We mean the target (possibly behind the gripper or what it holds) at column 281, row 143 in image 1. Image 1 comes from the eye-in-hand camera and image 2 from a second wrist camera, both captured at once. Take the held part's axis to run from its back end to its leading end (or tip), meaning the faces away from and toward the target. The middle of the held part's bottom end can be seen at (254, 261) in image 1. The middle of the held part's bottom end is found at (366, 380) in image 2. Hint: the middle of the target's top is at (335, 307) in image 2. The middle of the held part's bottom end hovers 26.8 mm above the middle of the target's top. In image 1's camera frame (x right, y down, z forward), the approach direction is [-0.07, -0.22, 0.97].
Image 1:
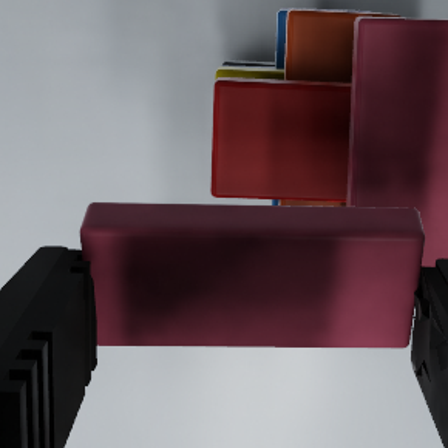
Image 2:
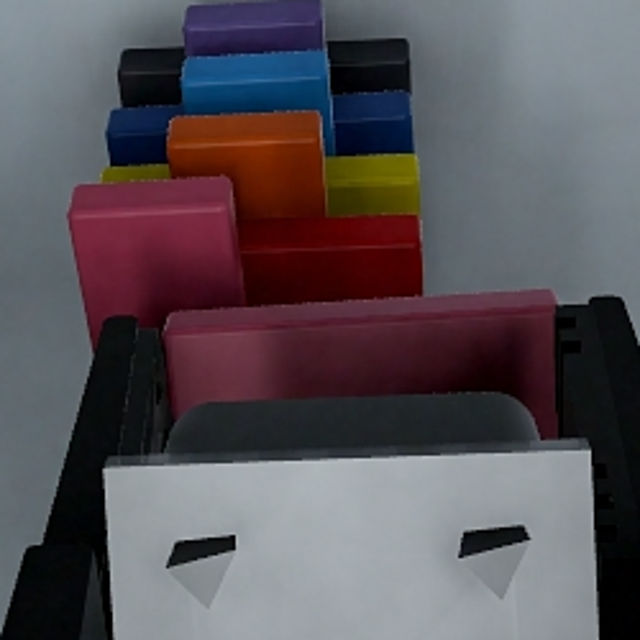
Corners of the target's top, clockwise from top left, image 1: (212, 79), (354, 86), (346, 204), (208, 199)
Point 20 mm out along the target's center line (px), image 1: (286, 169)
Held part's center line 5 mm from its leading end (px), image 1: (253, 285)
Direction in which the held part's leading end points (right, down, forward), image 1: [-0.04, -0.53, 0.85]
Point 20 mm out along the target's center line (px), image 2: (335, 416)
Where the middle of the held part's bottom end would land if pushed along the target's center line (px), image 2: (363, 234)
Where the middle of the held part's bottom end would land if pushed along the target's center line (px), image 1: (253, 210)
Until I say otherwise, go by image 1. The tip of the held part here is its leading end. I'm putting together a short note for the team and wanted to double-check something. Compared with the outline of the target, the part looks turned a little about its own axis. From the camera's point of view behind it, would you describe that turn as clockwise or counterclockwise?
Counterclockwise
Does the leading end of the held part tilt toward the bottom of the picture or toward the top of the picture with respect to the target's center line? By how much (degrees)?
Up, 19 degrees
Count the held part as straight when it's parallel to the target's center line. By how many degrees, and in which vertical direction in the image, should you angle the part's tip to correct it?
19° down
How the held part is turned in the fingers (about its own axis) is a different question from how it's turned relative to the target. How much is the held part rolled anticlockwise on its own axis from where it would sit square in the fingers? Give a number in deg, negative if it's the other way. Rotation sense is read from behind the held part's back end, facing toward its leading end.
+1
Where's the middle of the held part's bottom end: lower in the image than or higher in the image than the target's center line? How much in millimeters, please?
Lower, 11.3 mm
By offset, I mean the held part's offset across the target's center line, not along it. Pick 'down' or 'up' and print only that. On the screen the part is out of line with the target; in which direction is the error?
down
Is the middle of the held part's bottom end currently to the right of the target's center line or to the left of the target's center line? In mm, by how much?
Left, 4.7 mm
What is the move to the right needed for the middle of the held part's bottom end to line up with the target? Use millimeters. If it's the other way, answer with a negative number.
+4.7
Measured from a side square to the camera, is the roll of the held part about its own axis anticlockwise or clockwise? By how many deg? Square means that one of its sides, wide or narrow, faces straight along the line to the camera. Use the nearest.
0 degrees
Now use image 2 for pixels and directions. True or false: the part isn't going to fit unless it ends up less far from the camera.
False
